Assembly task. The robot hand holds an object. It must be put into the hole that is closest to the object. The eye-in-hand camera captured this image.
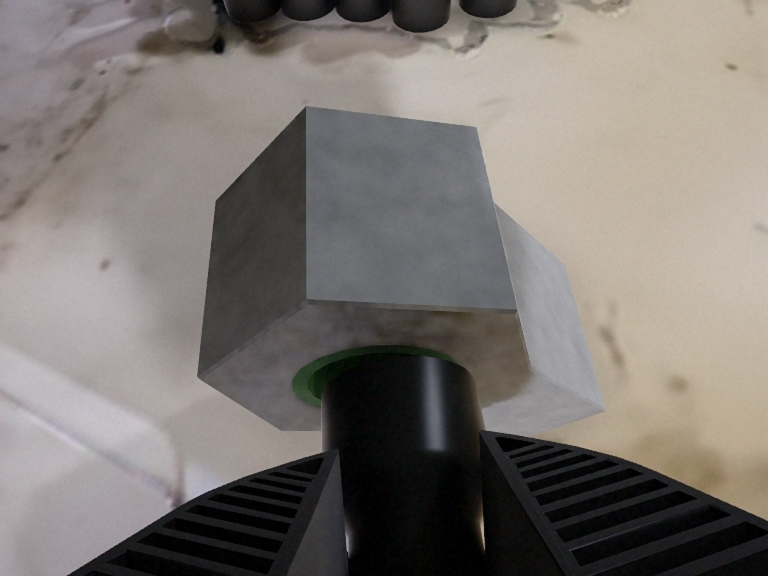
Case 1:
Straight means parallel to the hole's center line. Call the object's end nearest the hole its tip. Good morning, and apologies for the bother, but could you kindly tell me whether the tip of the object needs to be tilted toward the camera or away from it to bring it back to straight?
Toward
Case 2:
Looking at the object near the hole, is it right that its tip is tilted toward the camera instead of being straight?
No
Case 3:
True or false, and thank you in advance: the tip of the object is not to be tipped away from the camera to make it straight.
True
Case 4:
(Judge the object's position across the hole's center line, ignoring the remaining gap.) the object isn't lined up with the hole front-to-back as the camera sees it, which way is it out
forward, toward the camera
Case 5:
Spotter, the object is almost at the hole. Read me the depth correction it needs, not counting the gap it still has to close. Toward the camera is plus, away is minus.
-12.2 mm
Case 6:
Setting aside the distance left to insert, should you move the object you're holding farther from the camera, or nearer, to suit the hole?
Farther
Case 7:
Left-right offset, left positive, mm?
-3.7 mm
